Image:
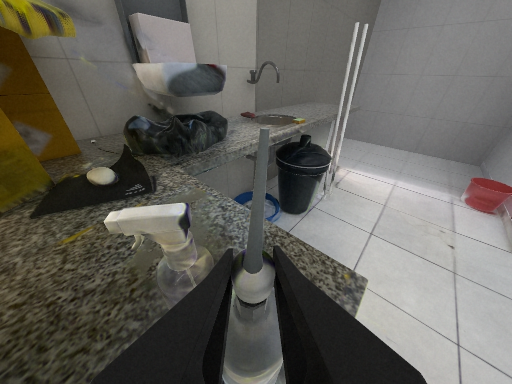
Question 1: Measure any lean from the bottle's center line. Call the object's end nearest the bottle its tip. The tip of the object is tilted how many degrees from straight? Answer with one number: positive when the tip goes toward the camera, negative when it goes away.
-10°
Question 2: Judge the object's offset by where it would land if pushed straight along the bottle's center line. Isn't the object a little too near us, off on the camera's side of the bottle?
No
